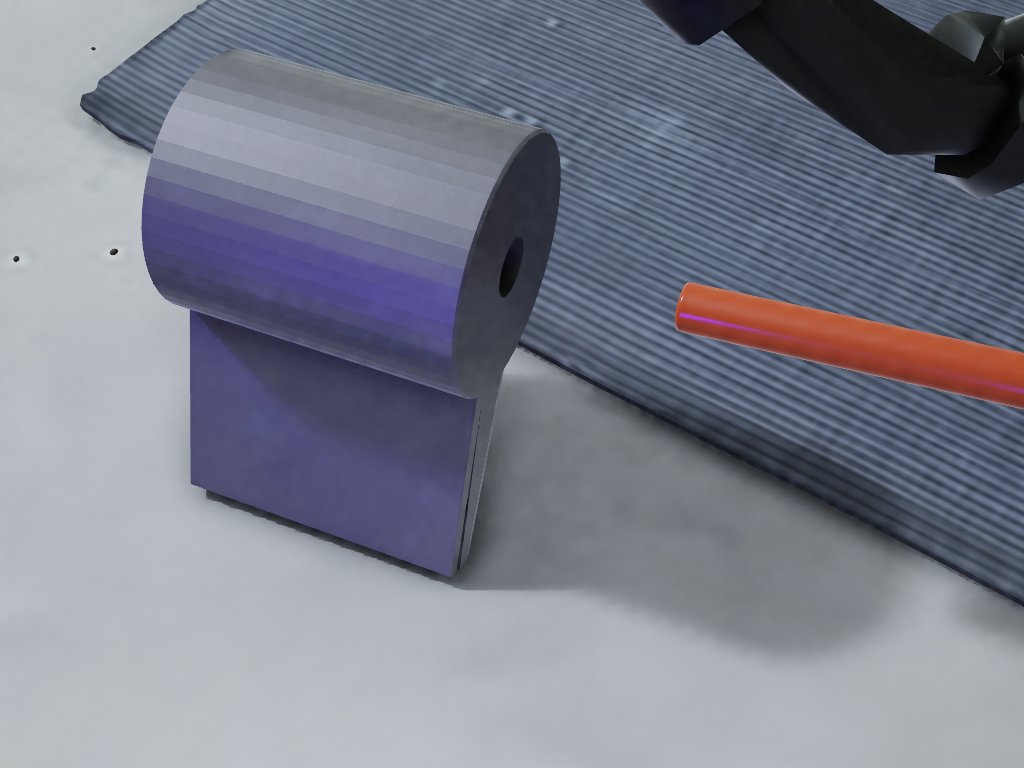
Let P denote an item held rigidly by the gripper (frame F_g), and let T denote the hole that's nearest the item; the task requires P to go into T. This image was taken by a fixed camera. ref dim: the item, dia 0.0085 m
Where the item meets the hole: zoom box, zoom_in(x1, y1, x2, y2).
zoom_in(450, 90, 920, 560)
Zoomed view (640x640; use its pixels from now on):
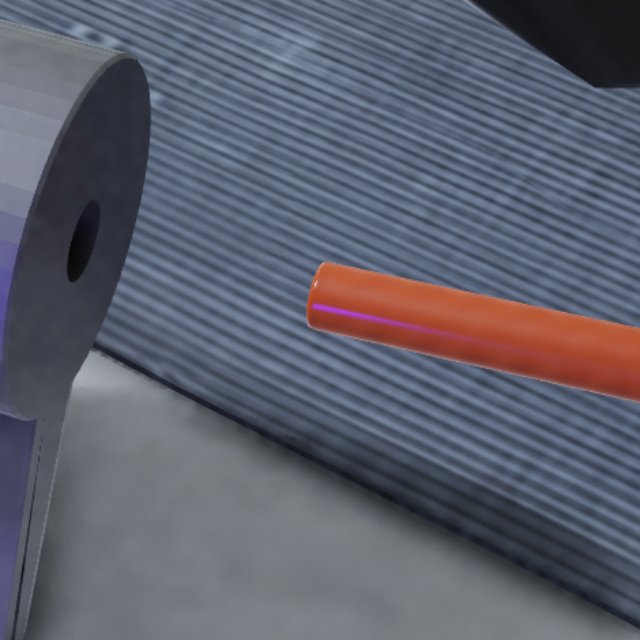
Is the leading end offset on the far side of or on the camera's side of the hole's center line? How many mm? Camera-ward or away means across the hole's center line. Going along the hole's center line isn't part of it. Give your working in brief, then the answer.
Leading end at [317, 295], hole at [83, 241]
Gap along the axis ≈ 31.4 mm
Pushed straight in, it lands at [84, 226]
Its miss has a component of 3.8 px towards the camera
Scale that way ≈ 2.09 px/mm
Offset = 3.8 / 2.09 = 1.8 mm
So: 1.8 mm to the camera's side
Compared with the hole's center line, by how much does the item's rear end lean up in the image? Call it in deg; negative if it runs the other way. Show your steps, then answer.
Leading end at [317, 295]
30 mm back along its center line: [558, 347]
If it were straight, that would be at [555, 364]
The difference has a component of 16.9 px up in the image
At about 8.41 px/mm, that's 16.9 / 8.41 = 2.0 mm
Its rear end leans asin(2.0 / 30) = 4° that way, so its leading end points down in the image
So: +4
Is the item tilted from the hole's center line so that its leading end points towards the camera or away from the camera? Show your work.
If it were straight, the item would be seen about 82° from end-on
It's seen about 75° from end-on
Its rear end leans 82 - 75 = 7° towards the camera, so its leading end points away from the camera
So: away
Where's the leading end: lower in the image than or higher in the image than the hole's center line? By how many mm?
1.8 mm higher
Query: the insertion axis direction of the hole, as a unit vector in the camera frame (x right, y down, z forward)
[-0.92, -0.29, 0.24]
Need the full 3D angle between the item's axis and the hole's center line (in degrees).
8
